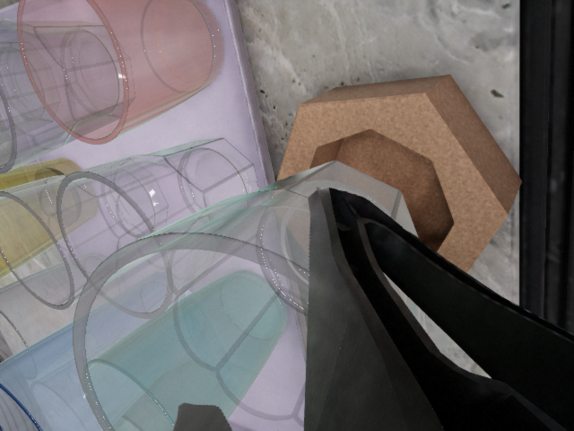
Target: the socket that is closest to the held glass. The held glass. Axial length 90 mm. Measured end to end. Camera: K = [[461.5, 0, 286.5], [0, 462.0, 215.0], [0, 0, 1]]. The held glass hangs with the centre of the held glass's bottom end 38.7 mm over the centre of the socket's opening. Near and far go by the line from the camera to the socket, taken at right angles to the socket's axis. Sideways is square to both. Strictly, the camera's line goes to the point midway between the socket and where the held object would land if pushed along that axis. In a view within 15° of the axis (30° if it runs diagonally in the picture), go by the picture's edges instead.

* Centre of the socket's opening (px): [370, 208]
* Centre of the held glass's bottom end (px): [335, 243]
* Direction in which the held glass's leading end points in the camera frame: [0.35, -0.35, 0.87]
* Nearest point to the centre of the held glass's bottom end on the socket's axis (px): [331, 248]
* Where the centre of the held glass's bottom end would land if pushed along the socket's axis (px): [374, 203]

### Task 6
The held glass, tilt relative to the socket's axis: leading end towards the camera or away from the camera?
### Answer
Away

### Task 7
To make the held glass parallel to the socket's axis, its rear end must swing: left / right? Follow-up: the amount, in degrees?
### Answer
Left, 5°

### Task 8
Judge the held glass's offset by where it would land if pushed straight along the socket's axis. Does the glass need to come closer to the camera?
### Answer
No.

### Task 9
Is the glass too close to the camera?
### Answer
Yes.
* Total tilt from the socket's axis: 13°
